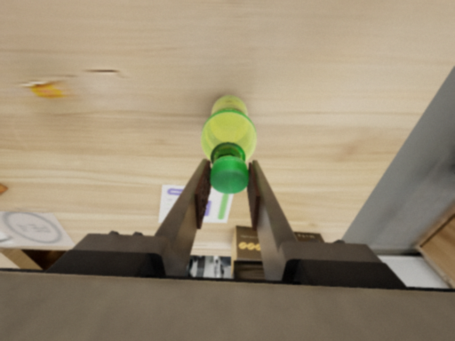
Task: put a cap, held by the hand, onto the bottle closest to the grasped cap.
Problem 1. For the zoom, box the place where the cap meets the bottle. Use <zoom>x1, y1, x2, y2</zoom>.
<zoom>170, 130, 270, 230</zoom>
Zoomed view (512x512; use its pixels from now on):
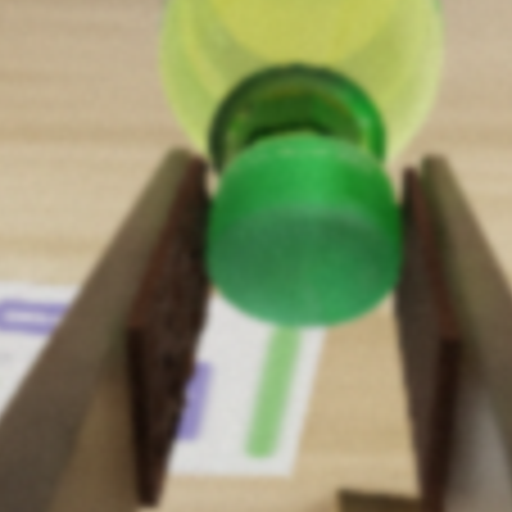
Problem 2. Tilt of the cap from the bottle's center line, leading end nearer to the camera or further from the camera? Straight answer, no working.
Nearer
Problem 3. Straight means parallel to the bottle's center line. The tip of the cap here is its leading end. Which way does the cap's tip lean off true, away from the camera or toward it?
Toward
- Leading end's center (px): (305, 202)
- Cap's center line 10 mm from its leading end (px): (304, 248)
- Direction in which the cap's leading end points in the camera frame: [0.03, -0.71, 0.70]
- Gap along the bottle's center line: 5.5 mm
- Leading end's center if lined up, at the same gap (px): (295, 203)
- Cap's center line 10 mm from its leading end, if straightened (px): (304, 237)
